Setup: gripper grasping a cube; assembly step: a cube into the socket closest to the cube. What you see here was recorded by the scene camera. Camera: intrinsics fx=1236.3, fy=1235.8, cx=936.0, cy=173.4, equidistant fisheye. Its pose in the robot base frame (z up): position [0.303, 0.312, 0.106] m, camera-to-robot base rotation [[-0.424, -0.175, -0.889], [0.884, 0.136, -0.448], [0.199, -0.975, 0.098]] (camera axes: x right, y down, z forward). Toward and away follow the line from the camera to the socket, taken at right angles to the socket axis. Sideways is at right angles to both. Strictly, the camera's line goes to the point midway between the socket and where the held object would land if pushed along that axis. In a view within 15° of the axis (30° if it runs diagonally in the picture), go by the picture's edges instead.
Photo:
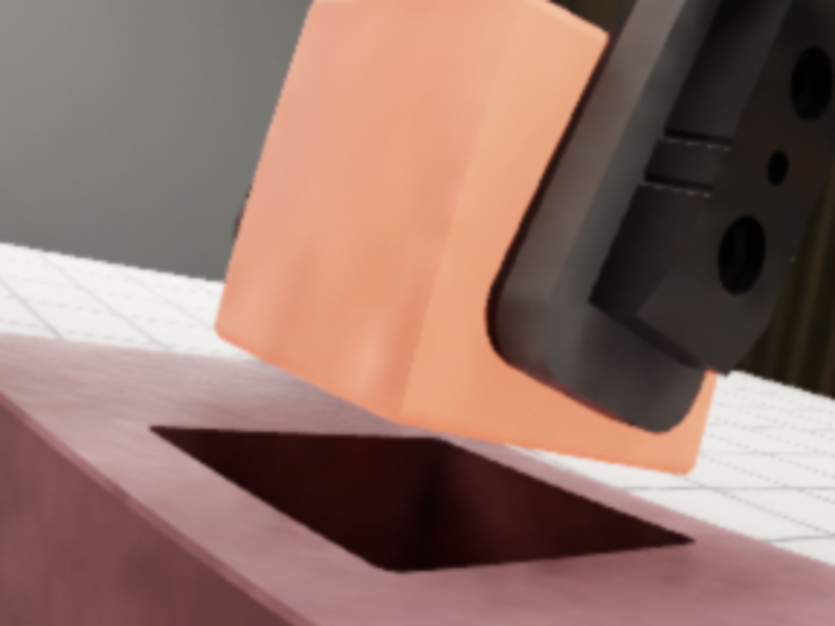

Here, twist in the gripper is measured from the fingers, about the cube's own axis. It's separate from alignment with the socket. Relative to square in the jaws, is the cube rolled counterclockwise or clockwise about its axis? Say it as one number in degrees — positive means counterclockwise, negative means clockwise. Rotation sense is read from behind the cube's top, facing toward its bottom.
-6

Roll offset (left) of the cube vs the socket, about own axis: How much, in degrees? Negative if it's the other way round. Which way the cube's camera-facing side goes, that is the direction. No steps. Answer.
7

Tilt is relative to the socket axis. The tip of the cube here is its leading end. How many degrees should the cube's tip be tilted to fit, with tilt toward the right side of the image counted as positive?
4°

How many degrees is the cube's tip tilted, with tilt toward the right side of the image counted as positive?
-4°
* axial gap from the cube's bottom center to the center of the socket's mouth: 7.8 mm

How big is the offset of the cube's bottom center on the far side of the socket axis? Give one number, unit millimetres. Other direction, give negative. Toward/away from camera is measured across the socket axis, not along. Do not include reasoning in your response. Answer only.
1.5

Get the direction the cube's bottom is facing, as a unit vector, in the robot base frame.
[0.11, 0.01, -0.99]
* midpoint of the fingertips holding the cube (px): [456, 281]
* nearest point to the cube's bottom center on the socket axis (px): [431, 410]
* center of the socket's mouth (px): [418, 490]

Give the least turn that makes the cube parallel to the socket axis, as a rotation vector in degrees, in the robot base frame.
[-1, 6, 0]
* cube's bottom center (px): [444, 410]
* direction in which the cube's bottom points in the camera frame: [-0.23, 0.95, -0.20]
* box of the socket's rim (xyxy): [141, 425, 703, 574]
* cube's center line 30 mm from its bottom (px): [529, 106]

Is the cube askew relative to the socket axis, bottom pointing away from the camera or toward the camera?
toward

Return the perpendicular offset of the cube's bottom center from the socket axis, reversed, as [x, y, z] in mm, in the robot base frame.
[1.8, 0.3, 0.0]

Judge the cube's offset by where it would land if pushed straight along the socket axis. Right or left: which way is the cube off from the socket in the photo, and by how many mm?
Right, 1.2 mm

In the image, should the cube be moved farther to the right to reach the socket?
No

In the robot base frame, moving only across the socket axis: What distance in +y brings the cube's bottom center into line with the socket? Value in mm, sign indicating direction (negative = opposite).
0.3
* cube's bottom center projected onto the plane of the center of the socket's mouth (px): [431, 489]
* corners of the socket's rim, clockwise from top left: [141, 425], [438, 437], [703, 542], [388, 574]
